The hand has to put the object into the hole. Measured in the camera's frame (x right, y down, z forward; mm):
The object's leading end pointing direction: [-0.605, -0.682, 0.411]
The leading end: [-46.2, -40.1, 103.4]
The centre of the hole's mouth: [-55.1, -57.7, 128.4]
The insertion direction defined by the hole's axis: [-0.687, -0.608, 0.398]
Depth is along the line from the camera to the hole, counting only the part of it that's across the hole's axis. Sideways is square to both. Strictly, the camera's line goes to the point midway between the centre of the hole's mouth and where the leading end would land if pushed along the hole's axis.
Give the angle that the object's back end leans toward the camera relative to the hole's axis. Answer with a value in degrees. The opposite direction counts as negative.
+1.3
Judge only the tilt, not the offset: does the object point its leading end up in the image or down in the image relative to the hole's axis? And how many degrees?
Up, 6.3°
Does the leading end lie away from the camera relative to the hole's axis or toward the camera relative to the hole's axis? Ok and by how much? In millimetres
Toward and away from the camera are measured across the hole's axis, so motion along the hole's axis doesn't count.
Toward, 16 mm
